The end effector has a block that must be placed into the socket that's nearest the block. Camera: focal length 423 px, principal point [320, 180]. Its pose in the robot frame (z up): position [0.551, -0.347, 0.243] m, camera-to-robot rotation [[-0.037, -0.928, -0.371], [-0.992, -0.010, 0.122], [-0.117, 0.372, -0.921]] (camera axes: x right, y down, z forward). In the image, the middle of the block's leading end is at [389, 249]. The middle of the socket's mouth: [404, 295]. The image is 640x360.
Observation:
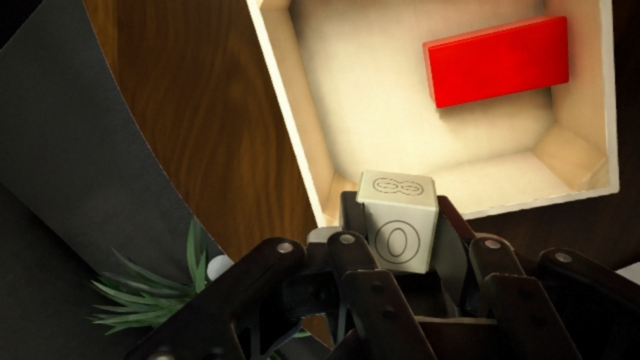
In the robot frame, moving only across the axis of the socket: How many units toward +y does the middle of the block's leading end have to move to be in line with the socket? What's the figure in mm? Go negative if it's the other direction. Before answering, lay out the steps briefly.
Move to the right ≈ 3.1 mm, along [0.17, -0.99, -0.04]
Move further from the camera ≈ -0.6 mm, along [-0.01, 0.04, -1.00]
y: 3.1 × -0.99 + -0.6 × 0.04 = -3.1 mm
Answer: -3.1
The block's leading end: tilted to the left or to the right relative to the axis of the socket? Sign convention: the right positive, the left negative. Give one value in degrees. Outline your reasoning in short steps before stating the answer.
Leading end at [389, 249]
20 mm back along its center line: [395, 208]
If it were straight, that would be at [382, 207]
The difference has a component of 12.9 px to the right
At about 2.5 px/mm, that's 12.9 / 2.5 = 5.2 mm
Its back end leans asin(5.2 / 20) = 15° that way, so its leading end points to the left
Answer: -15
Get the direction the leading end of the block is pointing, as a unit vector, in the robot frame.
[-0.99, 0.10, -0.06]
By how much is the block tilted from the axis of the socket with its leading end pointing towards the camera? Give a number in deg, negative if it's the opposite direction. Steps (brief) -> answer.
Leading end at [389, 249]
20 mm back along its center line: [395, 208]
If it were straight, that would be at [382, 207]
The difference has a component of 1.5 px nearer to the camera
At about 1.07 px/mm, that's 1.5 / 1.07 = 1.4 mm
Its back end leans asin(1.4 / 20) = 4° that way, so its leading end points further from the camera
Answer: -4
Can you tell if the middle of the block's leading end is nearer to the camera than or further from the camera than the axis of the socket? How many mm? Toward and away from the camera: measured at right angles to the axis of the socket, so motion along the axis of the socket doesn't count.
further, 0.6 mm
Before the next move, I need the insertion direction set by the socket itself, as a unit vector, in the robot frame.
[-0.99, -0.17, 0.00]
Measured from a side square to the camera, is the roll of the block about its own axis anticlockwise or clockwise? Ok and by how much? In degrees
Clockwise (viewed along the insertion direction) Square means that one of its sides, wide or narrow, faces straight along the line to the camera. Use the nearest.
anticlockwise, 4°
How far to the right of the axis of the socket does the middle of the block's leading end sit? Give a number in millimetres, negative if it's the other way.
-3.1
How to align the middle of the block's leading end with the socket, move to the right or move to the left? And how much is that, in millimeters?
right, 3.1 mm
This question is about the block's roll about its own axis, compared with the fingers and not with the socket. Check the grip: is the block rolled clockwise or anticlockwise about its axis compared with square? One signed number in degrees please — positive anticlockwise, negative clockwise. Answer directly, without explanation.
-10
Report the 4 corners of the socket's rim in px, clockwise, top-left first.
[366, 278], [439, 271], [450, 316], [365, 323]
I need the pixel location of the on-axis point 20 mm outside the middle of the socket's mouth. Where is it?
[398, 256]
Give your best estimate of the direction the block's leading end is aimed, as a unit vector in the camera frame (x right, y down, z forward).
[-0.05, 0.90, 0.43]
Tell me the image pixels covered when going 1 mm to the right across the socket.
2.3
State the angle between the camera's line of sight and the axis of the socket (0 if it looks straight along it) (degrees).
53°
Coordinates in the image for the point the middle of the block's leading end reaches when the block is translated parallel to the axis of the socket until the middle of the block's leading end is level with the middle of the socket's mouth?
[397, 295]
